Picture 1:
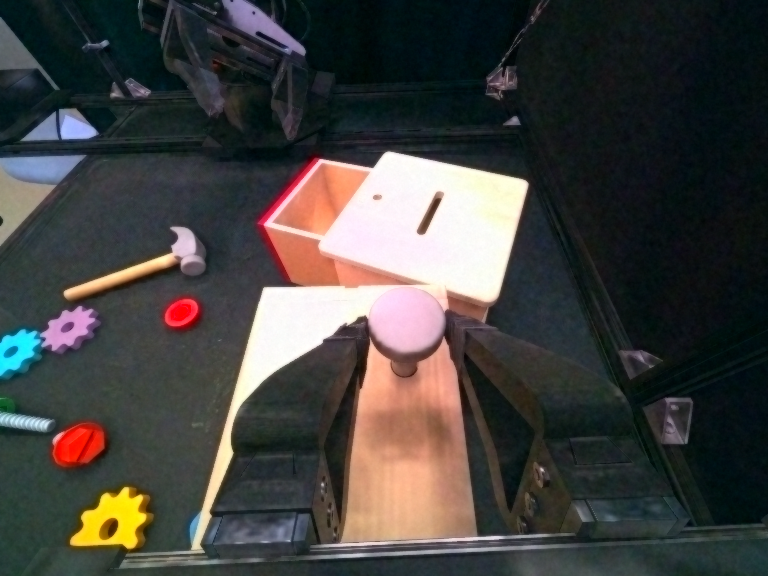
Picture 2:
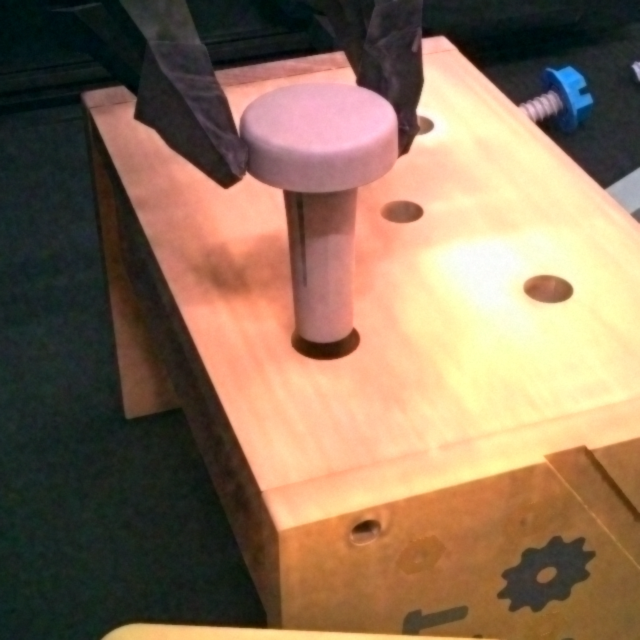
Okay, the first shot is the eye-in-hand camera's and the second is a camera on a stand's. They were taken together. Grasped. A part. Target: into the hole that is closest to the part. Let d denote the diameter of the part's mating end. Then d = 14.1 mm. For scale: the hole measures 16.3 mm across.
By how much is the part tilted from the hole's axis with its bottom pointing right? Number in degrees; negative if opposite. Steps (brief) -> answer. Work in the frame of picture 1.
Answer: Bottom at (404, 364)
50 mm back along its center line: (406, 323)
If it were straight, that would be at (405, 322)
The difference has a component of 1.4 px right
At about 2.26 px/mm, that's 1.4 / 2.26 = 0.6 mm
Its rear end leans asin(0.6 / 50) = 1° that way, so its bottom points left
Answer: -1

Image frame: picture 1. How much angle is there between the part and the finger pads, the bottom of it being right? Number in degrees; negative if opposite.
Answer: 0

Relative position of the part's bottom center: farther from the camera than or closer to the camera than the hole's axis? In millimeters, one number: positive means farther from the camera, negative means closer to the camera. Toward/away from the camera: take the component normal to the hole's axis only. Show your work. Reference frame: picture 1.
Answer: Picture 1: bottom at (404, 364), hole at (404, 363)
Picture 2: bottom at (324, 326), hole at (325, 338)
Let g be the gap along the axis, d the offset away from picture 1's camera, and s the offset to the right in picture 1
s ≈ -0.3 mm
In picture 1 it looks -0.7 mm out along the axis: 0.37 g + 0.93 d = -0.7
In picture 2 it looks 2.9 mm out along the axis: 0.8 g - 0.58 d - 0.16 s = 2.9
Solving: g = 2.3 mm, d = -1.7 mm
Answer: -1.7
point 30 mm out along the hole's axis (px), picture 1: (405, 340)
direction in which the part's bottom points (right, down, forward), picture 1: [0.03, 0.56, 0.82]
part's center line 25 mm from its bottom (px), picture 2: (321, 236)
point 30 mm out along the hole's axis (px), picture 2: (324, 231)
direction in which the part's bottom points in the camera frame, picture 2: [0.03, 0.81, 0.58]
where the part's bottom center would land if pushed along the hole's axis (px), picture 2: (324, 334)
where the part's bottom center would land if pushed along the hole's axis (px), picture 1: (404, 366)

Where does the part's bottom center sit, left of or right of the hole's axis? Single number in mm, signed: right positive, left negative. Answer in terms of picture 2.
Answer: -0.2
